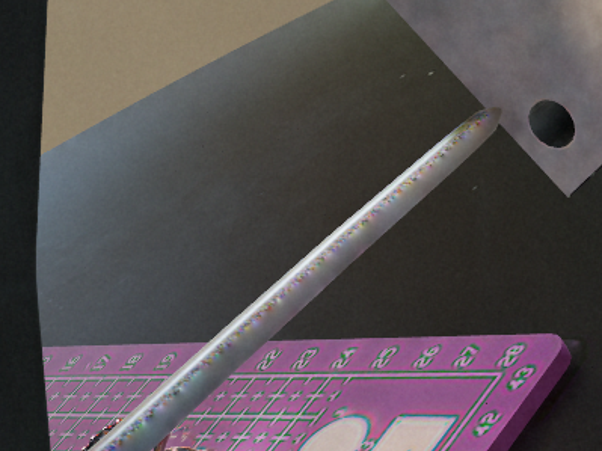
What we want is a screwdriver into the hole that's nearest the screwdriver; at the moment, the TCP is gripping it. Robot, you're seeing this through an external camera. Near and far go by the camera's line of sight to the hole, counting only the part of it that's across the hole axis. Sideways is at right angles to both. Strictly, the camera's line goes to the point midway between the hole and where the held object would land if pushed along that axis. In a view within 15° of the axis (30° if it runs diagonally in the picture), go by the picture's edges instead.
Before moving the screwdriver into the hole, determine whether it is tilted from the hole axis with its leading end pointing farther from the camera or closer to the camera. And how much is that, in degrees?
Closer, 2 degrees
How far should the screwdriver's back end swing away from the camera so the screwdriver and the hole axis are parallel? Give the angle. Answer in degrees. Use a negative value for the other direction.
-2
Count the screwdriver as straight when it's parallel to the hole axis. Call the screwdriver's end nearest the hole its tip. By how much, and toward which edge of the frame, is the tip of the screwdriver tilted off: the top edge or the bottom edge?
2° toward the top edge
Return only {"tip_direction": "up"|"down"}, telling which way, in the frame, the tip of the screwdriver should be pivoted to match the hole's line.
{"tip_direction": "down"}
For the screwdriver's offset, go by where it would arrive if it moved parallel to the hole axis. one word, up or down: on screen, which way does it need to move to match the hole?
down
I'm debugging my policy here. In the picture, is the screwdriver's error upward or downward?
Upward
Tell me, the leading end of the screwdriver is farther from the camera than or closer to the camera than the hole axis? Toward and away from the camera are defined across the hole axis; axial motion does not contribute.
Farther
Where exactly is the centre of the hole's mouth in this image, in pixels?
(551, 123)
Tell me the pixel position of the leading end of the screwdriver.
(499, 109)
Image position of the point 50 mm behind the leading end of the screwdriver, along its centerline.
(283, 294)
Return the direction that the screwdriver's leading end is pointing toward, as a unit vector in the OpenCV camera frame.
[0.48, -0.46, 0.75]
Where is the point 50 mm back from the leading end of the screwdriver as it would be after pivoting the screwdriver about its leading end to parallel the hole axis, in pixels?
(283, 279)
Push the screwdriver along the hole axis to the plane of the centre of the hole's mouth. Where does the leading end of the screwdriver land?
(517, 95)
